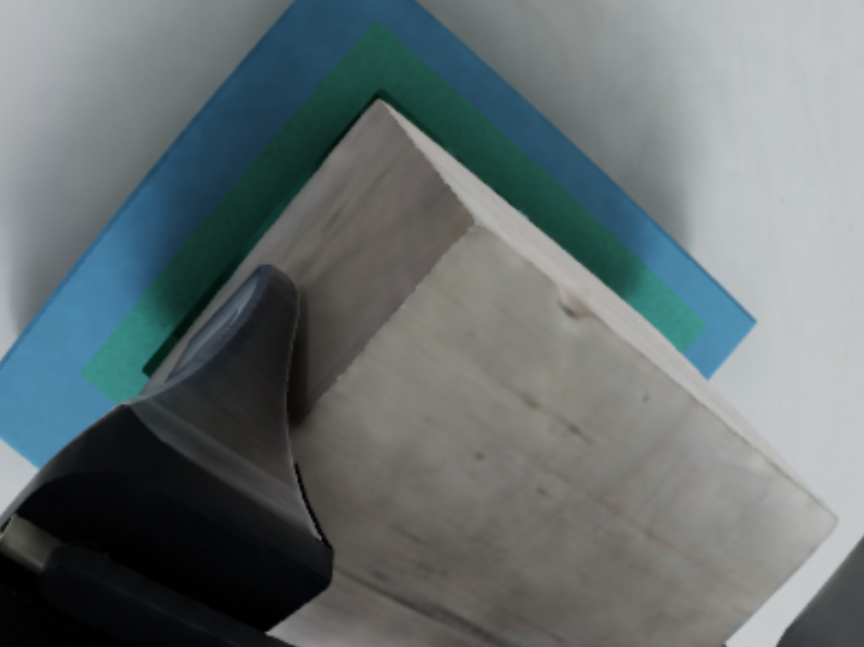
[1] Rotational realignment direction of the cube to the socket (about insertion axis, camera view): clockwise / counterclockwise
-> clockwise
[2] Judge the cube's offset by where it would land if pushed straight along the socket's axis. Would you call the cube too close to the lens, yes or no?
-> Yes
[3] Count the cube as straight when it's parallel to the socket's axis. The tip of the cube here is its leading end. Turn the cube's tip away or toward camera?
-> away
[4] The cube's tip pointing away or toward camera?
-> toward
